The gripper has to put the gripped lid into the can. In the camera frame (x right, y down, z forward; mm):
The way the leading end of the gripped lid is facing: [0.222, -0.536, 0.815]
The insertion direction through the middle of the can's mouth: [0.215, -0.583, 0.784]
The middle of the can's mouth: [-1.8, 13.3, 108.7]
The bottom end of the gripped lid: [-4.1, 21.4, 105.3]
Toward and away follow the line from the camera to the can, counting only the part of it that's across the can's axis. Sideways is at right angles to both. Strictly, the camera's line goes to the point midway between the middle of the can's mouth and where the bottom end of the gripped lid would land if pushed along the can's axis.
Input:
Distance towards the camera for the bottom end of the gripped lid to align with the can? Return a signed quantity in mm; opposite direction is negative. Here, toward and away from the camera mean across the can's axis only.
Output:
4

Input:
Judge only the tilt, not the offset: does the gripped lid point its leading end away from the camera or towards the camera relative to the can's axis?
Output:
Away

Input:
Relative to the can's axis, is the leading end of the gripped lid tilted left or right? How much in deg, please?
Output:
Right, 1 degree
